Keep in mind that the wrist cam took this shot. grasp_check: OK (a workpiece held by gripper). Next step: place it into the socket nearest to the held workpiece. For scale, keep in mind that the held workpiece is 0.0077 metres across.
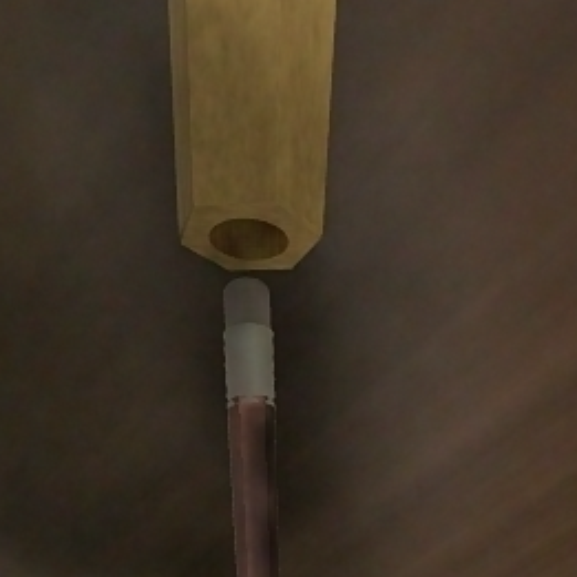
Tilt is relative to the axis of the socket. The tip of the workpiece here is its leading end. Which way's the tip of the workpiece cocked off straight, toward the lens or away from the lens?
Away
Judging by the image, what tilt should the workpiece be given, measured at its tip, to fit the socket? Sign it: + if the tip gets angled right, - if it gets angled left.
3°
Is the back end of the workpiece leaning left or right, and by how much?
Right, 3°
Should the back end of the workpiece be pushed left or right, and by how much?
Left, 3°
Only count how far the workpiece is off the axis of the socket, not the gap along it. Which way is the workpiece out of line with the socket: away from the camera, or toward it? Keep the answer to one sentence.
It is out of line away from the camera.
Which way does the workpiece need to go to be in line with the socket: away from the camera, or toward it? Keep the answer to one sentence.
It needs to go toward the camera.
